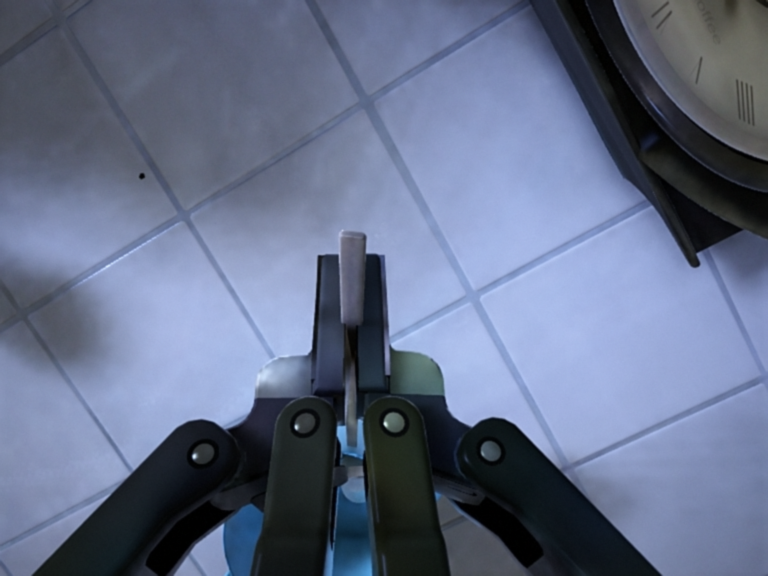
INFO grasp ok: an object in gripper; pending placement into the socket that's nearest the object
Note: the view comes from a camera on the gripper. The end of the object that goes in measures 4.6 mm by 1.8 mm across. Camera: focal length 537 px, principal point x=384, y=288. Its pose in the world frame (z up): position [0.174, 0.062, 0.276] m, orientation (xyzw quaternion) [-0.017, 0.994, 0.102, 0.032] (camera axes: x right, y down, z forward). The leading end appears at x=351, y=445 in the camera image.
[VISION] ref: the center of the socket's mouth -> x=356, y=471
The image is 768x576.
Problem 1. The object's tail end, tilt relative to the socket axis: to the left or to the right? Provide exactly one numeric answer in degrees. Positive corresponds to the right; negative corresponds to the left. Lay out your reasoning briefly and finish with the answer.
Leading end at x=351, y=445
50 mm back along its center line: x=352, y=418
If it were straight, that would be at x=342, y=407
The difference has a component of 9.8 px to the right
At about 2.67 px/mm, that's 9.8 / 2.67 = 3.7 mm
Its tail end leans asin(3.7 / 50) = 4° that way, so its leading end points to the left
So: 4
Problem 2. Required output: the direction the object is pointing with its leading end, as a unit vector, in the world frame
[0.09, 0.63, -0.77]
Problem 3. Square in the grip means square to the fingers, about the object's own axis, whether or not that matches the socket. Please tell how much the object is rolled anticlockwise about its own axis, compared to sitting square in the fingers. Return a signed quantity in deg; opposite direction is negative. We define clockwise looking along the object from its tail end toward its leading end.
-8
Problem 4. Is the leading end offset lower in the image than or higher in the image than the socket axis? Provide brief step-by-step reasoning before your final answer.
Leading end at x=351, y=445, socket at x=356, y=471
Gap along the axis ≈ 21.9 mm
Pushed straight in, it lands at x=355, y=458
Its miss has a component of 13.1 px toward the top of the picture
Scale that way ≈ 2.1 px/mm
Offset = 13.1 / 2.1 = 6.2 mm
So: higher
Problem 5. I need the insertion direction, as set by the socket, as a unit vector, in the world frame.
[0.01, 0.70, -0.72]
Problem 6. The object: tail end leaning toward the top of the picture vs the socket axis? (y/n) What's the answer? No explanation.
no
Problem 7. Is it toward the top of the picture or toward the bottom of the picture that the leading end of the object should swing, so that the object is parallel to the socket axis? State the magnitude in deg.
5° down
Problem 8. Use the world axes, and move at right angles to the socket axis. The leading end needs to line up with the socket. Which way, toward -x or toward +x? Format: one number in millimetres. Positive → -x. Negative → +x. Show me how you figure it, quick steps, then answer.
Move to the right ≈ 0.9 mm, along [-1.00, -0.04, -0.05]
Move toward the bottom of the picture ≈ 6.2 mm, along [-0.06, 0.72, 0.69]
x: 0.9 × -1.0 + 6.2 × -0.06 = -1.3 mm
So: 1.3
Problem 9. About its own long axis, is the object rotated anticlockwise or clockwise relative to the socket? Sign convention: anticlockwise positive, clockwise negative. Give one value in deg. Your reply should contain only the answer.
-9
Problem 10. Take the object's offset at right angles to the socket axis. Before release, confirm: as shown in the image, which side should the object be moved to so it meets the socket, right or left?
Right
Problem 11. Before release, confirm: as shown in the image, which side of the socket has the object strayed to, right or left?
Left
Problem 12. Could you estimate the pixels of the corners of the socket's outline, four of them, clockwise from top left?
x=348, y=466, x=365, y=465, x=365, y=477, x=348, y=478
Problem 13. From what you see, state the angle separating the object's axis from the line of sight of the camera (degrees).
11
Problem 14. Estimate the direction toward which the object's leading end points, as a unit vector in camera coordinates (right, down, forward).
[-0.05, 0.46, 0.89]
